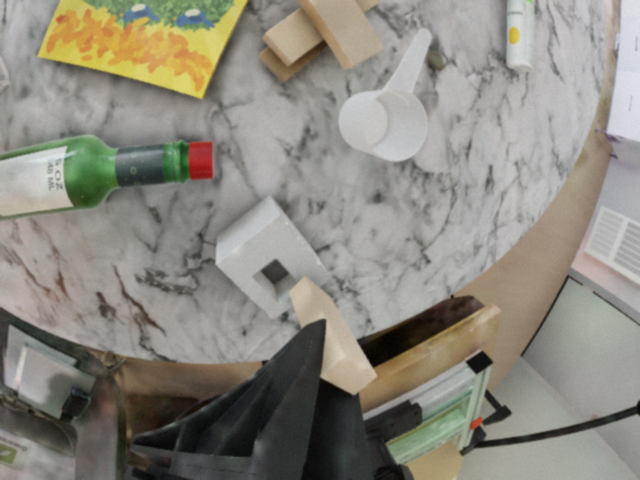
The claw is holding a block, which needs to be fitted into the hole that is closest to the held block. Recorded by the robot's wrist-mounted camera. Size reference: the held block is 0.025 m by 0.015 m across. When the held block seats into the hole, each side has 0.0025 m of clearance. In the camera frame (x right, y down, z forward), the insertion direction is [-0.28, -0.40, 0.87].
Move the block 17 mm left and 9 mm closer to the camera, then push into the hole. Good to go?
Not yet. Tilt the block's back end 4 degrees farther from the camera, pivoting on its leading end. Roll it 9 degrees clockwise, as seen from its back end. Then make that move, and guide it straight in.

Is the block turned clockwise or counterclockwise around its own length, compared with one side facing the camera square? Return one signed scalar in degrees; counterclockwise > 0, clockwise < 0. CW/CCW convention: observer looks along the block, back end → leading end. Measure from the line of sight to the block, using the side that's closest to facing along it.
22

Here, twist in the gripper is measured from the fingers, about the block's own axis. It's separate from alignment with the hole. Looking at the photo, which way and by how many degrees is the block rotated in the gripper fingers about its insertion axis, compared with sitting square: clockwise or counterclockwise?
counterclockwise, 7°

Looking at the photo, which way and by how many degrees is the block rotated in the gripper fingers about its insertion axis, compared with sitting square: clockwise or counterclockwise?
counterclockwise, 7°
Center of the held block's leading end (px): (310, 294)
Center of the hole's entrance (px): (277, 282)
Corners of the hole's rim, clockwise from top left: (251, 276), (276, 257), (302, 287), (279, 304)
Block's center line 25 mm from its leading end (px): (320, 316)
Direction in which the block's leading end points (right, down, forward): [-0.26, -0.33, 0.91]
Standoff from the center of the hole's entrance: 13 mm
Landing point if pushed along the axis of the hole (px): (305, 283)
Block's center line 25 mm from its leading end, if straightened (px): (321, 318)
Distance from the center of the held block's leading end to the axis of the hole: 19 mm
